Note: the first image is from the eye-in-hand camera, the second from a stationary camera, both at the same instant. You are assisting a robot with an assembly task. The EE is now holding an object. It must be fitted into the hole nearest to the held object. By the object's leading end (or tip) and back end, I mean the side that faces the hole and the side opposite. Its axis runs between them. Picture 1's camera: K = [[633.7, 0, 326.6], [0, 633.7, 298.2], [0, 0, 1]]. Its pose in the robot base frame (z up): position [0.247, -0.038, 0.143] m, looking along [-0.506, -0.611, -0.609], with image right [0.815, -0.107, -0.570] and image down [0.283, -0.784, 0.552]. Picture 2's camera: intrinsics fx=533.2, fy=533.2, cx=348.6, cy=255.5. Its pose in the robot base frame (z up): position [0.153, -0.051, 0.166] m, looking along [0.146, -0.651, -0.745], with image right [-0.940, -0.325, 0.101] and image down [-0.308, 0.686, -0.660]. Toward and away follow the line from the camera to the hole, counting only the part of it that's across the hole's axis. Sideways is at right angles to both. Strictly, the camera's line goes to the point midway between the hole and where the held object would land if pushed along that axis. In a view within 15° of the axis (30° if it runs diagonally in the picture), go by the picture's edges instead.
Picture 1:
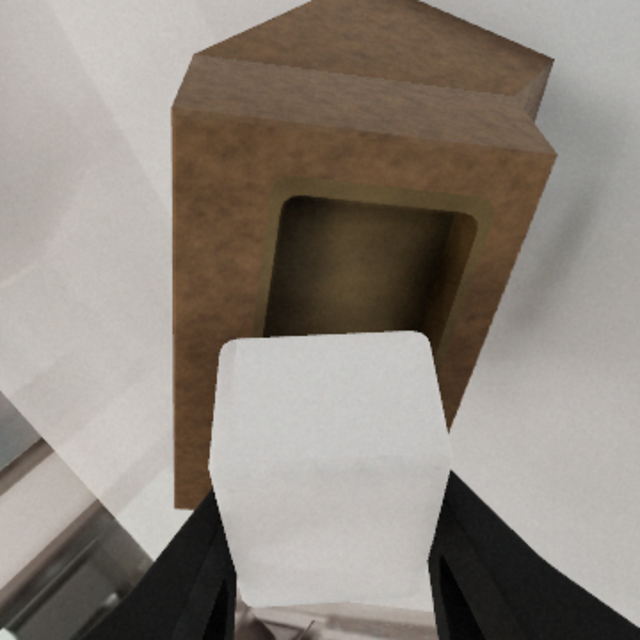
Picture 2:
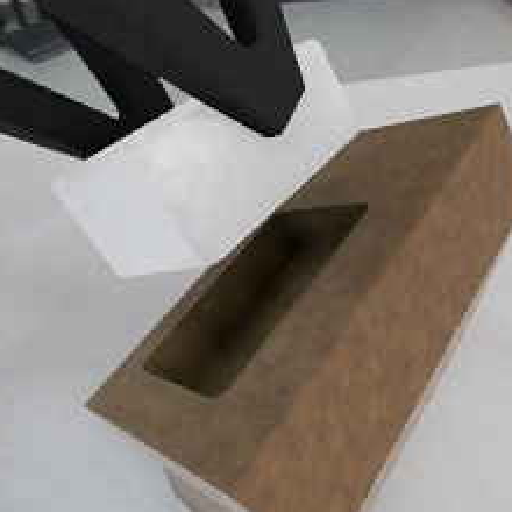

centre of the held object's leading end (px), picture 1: (324, 425)
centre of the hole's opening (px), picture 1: (353, 328)
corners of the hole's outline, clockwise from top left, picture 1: (275, 192), (482, 214), (411, 427), (252, 416)
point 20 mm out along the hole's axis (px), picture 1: (361, 402)
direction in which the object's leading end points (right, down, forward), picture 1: [-0.04, -0.72, 0.69]
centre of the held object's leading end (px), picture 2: (249, 200)
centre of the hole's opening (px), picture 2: (256, 285)
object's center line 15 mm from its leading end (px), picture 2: (212, 138)
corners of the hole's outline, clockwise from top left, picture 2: (278, 209), (372, 202), (221, 402), (137, 368)
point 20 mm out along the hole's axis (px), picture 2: (202, 221)
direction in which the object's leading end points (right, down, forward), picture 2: [0.43, 0.81, 0.41]
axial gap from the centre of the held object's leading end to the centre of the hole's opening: 17.6 mm
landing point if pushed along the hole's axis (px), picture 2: (292, 257)
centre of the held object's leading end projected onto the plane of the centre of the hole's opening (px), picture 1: (321, 359)
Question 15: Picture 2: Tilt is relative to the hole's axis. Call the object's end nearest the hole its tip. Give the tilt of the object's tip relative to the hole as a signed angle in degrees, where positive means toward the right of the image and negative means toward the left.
-7°
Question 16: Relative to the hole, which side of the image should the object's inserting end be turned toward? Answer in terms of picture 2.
Right
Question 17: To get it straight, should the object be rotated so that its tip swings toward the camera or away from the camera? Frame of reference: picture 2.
Away from the camera
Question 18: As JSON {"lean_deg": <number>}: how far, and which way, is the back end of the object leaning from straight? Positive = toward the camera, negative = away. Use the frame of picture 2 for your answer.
{"lean_deg": -5}
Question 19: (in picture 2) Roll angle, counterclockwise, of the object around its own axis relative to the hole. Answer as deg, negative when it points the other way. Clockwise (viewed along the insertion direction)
10
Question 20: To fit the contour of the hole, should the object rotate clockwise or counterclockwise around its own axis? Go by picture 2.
clockwise
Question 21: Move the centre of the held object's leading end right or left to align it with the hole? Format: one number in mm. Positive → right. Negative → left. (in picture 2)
-10.5
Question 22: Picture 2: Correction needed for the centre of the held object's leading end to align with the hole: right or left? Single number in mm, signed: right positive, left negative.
-10.5
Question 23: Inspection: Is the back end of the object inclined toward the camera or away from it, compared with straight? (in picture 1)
The back end is inclined 8° away from the camera.
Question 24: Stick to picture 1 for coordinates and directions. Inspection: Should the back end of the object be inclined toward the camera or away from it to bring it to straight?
The back end should be inclined 8° toward the camera.
